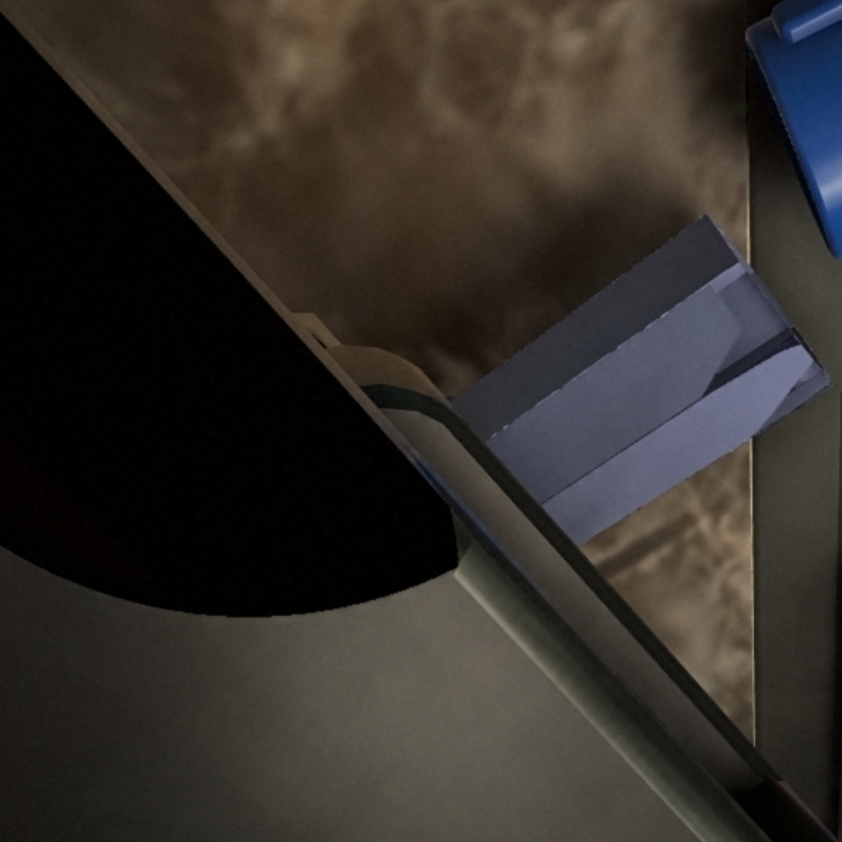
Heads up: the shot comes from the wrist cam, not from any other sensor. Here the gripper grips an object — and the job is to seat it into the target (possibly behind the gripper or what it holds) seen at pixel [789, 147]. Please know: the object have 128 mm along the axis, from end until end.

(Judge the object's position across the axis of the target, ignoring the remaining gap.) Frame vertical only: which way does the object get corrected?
Toward the top
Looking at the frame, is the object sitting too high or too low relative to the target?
Too low
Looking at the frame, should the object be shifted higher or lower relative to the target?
Higher
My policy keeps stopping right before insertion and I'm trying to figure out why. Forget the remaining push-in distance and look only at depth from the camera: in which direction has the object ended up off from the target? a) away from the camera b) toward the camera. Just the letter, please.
b
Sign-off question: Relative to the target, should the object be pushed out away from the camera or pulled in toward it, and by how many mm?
Out away from the camera, 4 mm
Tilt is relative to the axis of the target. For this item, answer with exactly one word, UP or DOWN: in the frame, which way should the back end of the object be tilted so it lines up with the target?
UP
